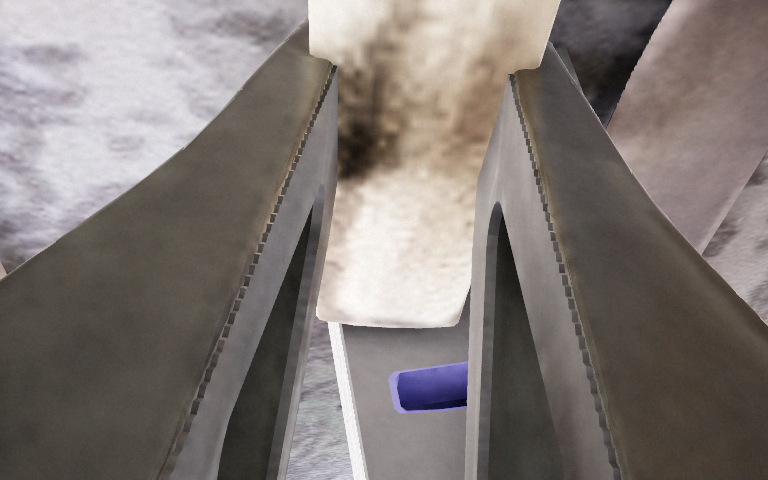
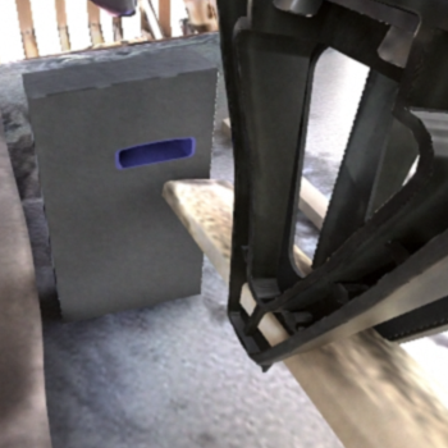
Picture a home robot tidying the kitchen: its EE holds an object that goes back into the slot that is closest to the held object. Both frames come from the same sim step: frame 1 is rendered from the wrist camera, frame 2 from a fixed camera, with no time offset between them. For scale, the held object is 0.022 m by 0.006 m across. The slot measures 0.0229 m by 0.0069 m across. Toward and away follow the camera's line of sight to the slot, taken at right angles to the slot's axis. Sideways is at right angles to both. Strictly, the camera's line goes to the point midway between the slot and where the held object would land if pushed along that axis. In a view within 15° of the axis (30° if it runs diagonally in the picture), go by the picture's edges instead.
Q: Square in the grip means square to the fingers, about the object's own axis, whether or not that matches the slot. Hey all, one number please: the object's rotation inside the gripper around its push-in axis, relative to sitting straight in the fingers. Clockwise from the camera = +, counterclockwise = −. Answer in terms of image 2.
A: -3.4°

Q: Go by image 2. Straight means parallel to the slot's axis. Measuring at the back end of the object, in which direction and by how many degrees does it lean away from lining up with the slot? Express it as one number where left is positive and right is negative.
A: -2.9°

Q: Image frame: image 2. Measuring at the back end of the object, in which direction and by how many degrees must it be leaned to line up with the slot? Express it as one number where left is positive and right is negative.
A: +2.9°

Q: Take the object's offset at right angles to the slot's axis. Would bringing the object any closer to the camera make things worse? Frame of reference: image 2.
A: No

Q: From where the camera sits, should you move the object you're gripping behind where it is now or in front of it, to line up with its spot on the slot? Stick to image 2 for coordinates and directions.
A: In front

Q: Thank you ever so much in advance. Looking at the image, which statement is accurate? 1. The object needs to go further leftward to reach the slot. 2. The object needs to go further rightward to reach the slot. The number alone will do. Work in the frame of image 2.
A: 1

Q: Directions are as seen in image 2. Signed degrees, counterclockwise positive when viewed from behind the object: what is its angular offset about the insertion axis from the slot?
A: -11.6

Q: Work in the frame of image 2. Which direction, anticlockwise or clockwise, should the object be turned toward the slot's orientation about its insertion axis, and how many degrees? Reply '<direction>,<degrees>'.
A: anticlockwise,11.6

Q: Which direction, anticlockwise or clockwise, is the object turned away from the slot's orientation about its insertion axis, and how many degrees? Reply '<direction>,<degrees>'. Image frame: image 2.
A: clockwise,11.6

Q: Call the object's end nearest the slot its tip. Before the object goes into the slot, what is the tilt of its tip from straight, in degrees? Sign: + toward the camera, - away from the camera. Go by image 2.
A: -2.3°

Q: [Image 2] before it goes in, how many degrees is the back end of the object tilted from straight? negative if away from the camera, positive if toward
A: +2.3°
